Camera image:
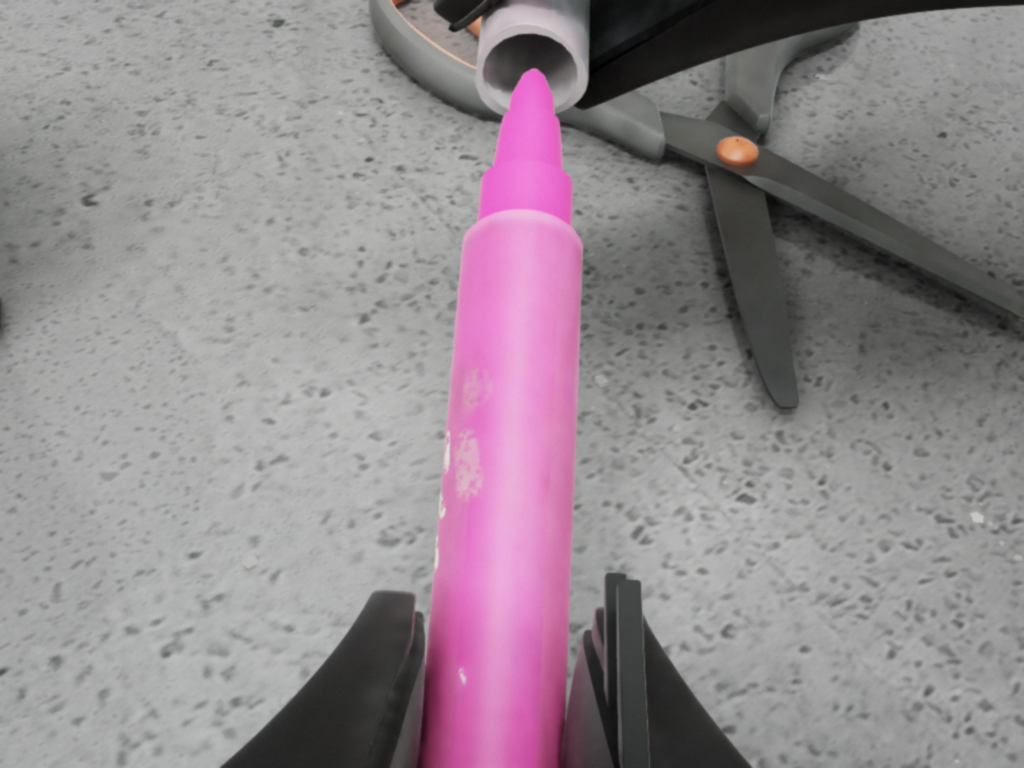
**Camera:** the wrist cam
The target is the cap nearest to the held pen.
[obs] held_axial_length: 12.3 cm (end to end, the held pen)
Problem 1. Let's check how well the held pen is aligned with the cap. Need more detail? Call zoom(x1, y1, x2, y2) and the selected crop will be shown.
zoom(430, 0, 770, 340)
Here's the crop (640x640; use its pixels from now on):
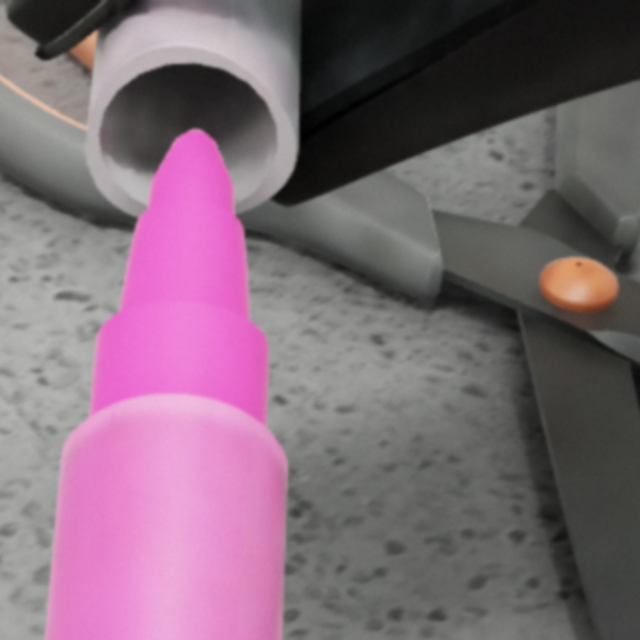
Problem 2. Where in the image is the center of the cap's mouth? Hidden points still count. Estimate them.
[188, 141]
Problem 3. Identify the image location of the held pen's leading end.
[195, 134]
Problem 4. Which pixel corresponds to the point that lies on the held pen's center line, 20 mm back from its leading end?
[180, 384]
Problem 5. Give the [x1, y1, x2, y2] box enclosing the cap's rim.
[100, 62, 276, 214]
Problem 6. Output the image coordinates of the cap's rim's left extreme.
[98, 135]
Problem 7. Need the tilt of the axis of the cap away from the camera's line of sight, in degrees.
35
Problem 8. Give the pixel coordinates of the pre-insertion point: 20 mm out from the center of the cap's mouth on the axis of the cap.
[176, 324]
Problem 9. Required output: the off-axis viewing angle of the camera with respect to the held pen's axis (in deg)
54
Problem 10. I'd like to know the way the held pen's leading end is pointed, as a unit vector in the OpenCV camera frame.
[0.06, -0.93, 0.37]
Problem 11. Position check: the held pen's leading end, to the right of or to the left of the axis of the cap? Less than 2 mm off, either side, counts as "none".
none
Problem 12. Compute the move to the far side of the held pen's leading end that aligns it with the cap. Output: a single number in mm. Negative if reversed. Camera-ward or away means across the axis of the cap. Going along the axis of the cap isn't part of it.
0.9
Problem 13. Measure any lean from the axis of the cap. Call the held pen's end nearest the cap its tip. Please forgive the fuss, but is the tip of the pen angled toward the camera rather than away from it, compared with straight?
Yes
